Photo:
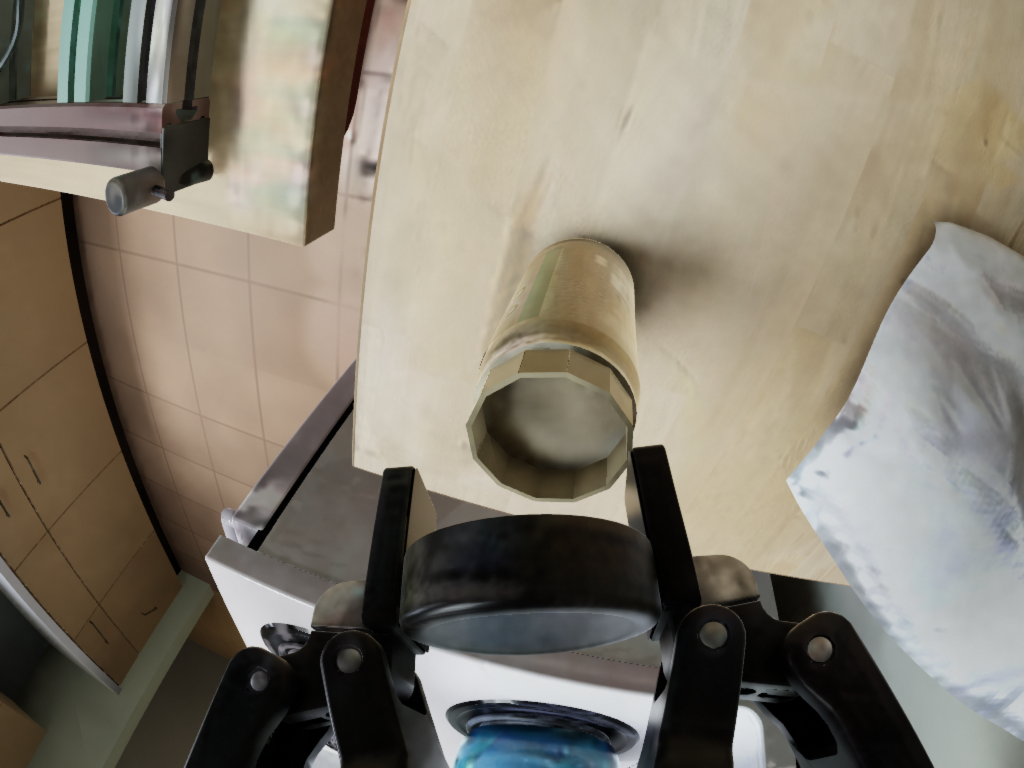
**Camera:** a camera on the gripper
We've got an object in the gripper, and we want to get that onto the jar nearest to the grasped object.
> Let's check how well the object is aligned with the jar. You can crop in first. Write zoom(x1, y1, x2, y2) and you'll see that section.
zoom(340, 320, 750, 730)
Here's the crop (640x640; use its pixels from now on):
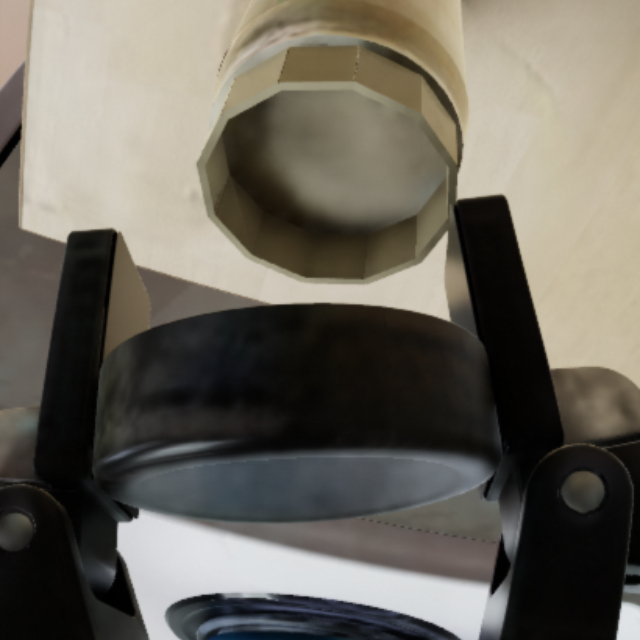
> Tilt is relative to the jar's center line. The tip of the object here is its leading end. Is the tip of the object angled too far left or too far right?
Too far left
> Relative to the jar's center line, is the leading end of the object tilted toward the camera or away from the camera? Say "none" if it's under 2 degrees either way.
toward
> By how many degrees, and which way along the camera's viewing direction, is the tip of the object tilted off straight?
15° toward the camera
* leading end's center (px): (294, 378)
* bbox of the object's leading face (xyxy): [101, 292, 485, 433]
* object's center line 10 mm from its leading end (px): (297, 453)
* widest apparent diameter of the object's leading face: 385 px
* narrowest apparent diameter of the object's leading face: 139 px
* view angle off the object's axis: 69 degrees
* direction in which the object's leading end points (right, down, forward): [-0.03, -0.75, 0.66]
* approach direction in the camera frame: [0.17, -0.53, 0.83]
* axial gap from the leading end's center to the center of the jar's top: 3.71 cm
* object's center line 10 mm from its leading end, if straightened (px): (281, 443)
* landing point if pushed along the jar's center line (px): (327, 195)
